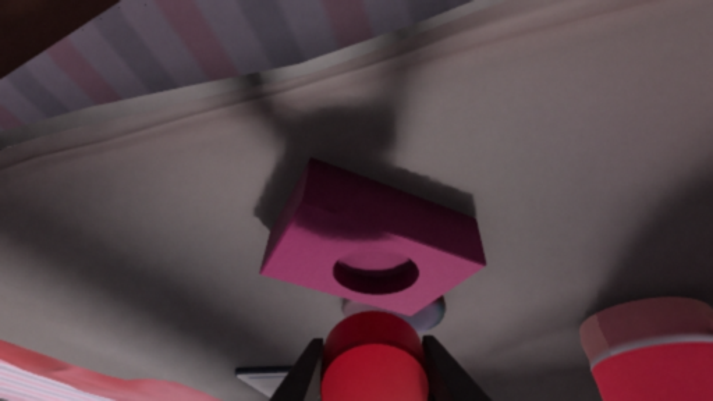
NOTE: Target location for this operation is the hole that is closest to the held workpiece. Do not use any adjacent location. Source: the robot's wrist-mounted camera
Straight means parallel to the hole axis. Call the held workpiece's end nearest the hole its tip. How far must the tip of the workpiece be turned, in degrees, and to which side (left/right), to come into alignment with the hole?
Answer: 3 degrees, right
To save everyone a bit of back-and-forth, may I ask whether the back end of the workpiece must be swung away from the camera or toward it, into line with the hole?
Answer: Away
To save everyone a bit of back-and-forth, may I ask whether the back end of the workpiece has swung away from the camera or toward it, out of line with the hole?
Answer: Toward
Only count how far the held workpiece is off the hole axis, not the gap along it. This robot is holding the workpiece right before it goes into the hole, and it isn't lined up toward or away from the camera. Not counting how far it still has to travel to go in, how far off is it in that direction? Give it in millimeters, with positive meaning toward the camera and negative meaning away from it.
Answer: +6.2 mm
